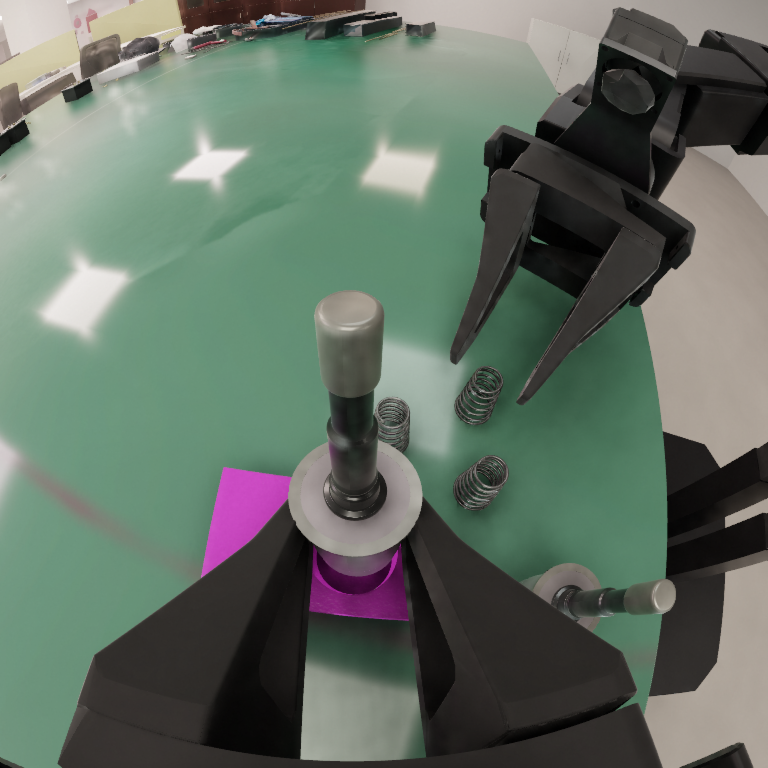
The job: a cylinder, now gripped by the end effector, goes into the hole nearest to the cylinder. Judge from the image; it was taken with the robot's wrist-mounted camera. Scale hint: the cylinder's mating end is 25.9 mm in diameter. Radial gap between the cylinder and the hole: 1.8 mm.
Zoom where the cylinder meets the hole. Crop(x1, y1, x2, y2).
crop(120, 280, 540, 700)
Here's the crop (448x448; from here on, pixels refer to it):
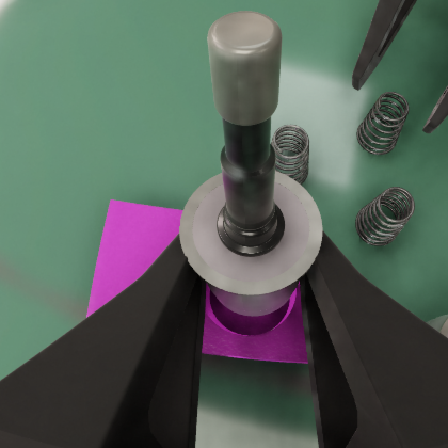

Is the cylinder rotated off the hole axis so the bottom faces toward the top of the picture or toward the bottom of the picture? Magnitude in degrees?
down, 11°

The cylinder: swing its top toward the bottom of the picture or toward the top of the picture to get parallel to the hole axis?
down

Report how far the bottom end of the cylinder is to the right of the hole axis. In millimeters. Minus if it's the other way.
1.8

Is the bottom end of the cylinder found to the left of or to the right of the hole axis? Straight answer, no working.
right

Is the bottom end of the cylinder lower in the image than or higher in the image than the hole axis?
higher

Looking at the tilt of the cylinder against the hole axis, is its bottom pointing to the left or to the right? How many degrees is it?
0°

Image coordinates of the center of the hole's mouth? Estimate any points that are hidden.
(247, 288)

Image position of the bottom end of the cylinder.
(253, 275)

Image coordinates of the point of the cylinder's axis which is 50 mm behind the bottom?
(249, 183)

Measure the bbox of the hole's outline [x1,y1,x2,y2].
[199, 242, 296, 335]

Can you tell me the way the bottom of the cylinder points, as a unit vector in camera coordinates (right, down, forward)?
[-0.04, 0.67, 0.74]

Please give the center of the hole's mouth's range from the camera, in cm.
12.8 cm

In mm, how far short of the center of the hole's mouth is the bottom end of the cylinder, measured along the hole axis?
Hard to tell from nearly end-on: about 1 to 15 mm. A look from the side would help.

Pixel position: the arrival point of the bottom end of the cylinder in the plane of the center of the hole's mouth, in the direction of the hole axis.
(253, 280)

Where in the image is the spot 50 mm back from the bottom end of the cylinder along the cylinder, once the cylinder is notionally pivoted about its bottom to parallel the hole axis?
(249, 232)
